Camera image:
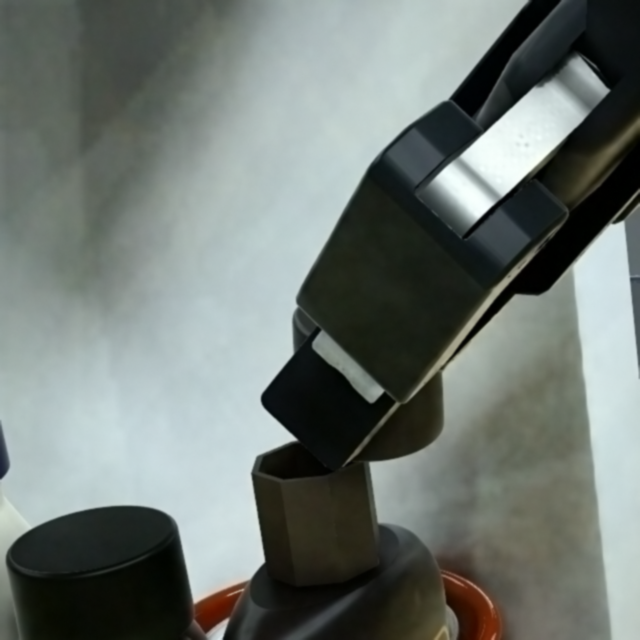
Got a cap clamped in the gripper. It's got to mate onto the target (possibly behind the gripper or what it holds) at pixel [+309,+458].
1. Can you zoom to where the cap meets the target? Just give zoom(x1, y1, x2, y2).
zoom(170, 220, 550, 600)
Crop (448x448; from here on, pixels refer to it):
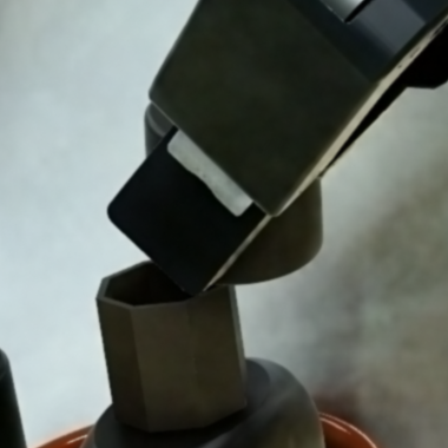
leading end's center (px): (236, 243)
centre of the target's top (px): (164, 281)
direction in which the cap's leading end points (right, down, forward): [0.07, 0.90, 0.43]
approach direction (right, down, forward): [0.14, 0.95, 0.28]
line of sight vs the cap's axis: 62°
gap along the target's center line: 6.4 mm
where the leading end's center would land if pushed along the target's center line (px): (241, 277)
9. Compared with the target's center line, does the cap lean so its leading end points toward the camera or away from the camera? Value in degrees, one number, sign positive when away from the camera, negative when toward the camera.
9
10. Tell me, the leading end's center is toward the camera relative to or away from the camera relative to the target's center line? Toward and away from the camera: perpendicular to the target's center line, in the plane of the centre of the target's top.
toward
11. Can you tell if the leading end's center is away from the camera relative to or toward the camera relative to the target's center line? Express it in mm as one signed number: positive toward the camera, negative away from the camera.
3.9
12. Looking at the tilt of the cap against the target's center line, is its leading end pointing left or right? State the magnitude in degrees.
4° left
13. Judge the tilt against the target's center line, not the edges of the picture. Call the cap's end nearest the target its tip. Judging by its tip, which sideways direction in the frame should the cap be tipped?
Right
